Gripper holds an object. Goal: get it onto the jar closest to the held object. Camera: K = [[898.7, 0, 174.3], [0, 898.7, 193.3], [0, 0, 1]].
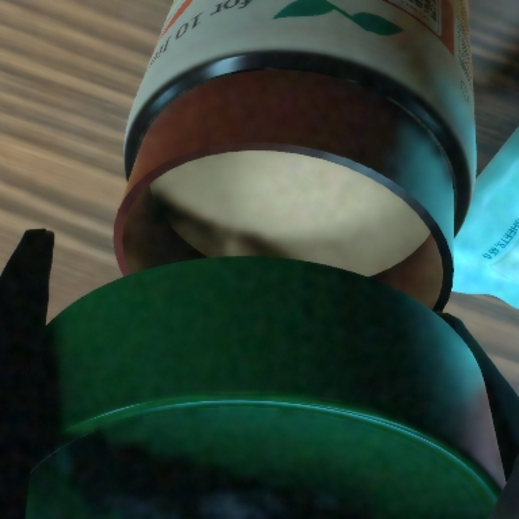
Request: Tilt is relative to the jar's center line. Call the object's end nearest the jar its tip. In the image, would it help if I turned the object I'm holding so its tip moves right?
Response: Yes
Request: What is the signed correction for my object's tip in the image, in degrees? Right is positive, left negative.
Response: 8°
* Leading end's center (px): (246, 420)
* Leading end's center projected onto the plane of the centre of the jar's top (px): (276, 251)
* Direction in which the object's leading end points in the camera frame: [0.06, -0.65, 0.76]
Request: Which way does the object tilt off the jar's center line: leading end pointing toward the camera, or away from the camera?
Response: Away
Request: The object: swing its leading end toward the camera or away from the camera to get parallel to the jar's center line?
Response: Toward
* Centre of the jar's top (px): (276, 269)
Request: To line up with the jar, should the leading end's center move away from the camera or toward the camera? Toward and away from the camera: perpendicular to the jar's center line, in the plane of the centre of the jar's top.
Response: Away
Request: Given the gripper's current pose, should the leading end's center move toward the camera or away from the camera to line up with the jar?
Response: Away
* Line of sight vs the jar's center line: 50 deg
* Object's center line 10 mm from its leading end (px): (246, 481)
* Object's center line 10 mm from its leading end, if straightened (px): (235, 483)
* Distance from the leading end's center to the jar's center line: 4.7 mm
